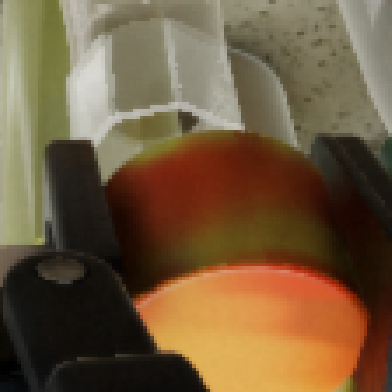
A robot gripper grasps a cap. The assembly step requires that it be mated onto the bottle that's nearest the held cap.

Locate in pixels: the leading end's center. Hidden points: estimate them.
[209, 211]

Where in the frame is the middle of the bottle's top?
[163, 169]

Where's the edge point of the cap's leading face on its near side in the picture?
[197, 126]

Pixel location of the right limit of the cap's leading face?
[328, 193]

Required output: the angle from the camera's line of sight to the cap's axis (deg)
47°

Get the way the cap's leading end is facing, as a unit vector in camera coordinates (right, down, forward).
[0.00, -0.66, 0.75]

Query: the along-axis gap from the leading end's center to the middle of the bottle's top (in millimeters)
11 mm

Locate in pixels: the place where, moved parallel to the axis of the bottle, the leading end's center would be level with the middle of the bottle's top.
[199, 152]

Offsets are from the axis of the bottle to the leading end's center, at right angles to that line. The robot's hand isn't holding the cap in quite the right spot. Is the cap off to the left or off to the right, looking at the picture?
It's off to the right.

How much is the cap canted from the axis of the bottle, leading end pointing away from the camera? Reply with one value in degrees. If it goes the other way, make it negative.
-1

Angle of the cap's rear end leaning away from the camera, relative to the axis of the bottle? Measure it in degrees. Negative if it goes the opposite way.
1

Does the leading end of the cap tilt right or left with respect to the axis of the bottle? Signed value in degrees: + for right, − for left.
-1

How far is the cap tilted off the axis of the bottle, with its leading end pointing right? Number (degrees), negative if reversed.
-1

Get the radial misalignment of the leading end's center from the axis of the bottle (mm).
6 mm
